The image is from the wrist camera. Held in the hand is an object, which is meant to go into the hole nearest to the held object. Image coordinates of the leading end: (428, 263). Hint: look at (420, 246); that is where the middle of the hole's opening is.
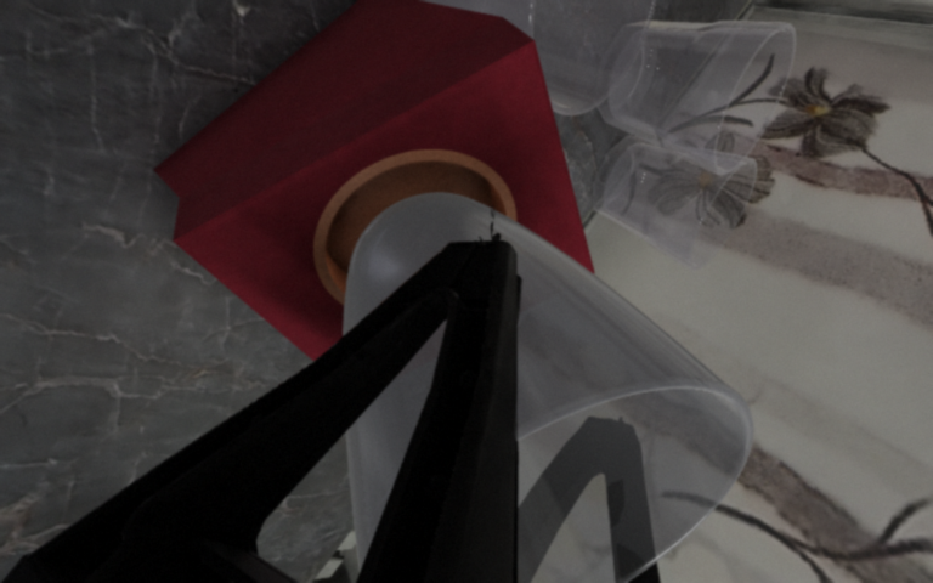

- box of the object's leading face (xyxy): [349, 190, 499, 325]
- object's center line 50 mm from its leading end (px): (482, 363)
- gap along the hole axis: 8.8 mm
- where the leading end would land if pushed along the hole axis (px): (421, 247)

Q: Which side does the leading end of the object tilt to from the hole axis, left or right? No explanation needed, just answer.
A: left

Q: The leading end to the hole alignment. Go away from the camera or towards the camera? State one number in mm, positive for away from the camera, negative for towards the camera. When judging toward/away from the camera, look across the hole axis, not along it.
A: -0.8

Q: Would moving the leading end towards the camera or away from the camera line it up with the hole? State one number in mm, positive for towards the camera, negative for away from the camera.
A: 0.8

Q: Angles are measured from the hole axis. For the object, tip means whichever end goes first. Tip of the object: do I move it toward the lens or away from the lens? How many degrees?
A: Toward the lens, 6°

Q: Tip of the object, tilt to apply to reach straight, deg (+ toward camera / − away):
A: 6°
